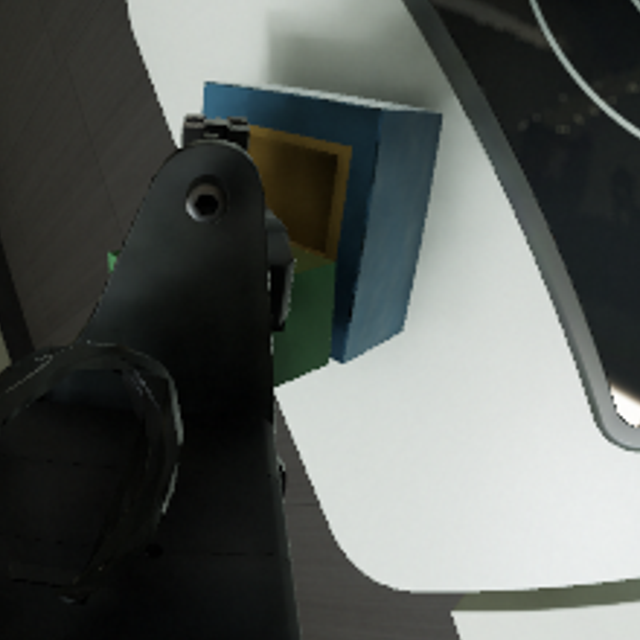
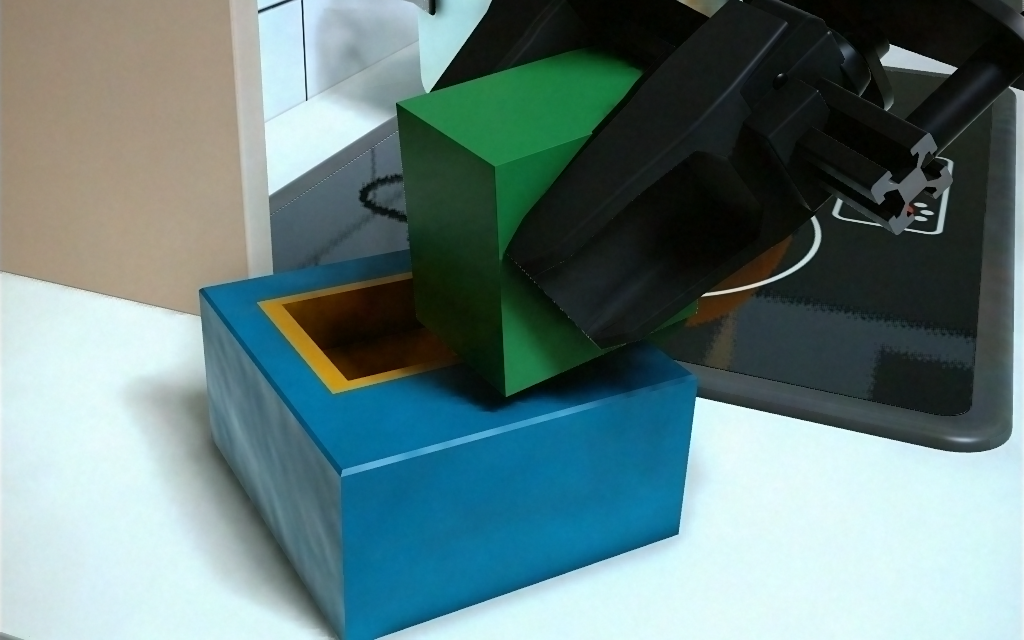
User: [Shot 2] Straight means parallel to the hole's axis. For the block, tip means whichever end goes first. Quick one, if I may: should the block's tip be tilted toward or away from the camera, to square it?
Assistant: Toward
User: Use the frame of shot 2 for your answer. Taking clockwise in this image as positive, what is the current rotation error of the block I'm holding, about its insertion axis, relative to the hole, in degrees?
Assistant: -4.3°
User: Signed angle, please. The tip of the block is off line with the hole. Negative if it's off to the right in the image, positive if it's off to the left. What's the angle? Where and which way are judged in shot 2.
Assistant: -4.3°
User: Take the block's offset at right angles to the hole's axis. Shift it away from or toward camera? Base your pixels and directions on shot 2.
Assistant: Away
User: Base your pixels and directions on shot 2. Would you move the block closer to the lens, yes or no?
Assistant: No
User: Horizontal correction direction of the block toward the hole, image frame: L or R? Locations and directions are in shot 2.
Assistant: L
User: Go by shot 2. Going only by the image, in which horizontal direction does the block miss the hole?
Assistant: Rightward
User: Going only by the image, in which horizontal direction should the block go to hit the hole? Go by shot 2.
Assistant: Leftward
